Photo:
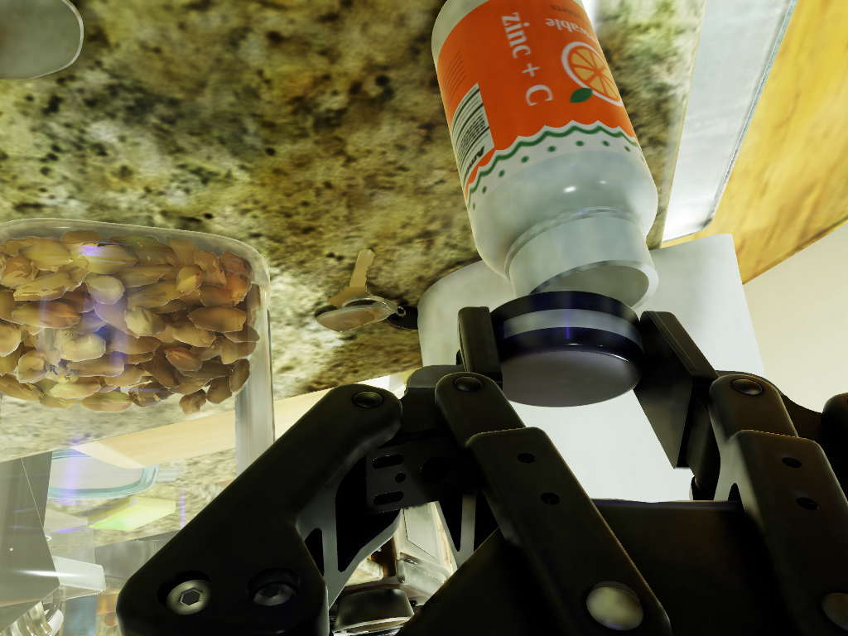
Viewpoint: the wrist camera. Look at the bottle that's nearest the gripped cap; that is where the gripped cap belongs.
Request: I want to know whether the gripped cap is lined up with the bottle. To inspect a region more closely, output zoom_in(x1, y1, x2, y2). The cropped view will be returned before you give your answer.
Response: zoom_in(390, 150, 720, 480)
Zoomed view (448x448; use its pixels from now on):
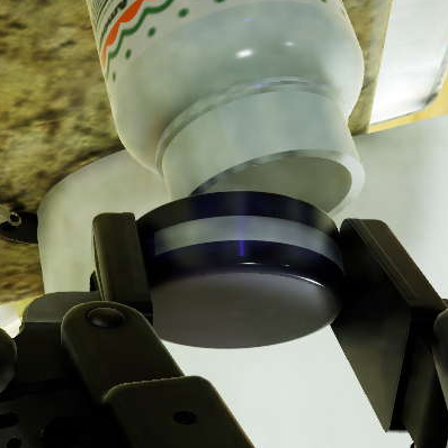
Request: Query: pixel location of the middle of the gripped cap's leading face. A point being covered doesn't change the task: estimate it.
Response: (228, 241)
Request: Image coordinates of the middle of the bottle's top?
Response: (269, 202)
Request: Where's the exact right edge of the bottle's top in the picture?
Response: (366, 175)
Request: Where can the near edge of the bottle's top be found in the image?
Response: (258, 156)
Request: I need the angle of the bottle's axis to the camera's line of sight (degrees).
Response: 63
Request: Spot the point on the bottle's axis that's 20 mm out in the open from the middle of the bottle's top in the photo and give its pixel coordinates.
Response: (298, 298)
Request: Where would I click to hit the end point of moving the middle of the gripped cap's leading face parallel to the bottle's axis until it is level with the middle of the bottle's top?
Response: (222, 217)
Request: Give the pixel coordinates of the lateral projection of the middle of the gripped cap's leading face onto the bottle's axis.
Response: (276, 226)
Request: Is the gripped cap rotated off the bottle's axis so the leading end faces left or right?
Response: right
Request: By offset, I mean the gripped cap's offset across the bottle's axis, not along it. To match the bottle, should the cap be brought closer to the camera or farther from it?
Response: Closer
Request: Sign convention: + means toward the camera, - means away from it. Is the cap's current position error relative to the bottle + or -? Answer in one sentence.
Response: The error is -.
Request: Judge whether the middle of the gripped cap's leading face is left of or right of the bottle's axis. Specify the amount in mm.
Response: 9 mm left
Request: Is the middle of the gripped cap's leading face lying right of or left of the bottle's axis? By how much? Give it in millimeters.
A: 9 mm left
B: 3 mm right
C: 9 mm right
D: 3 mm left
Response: A
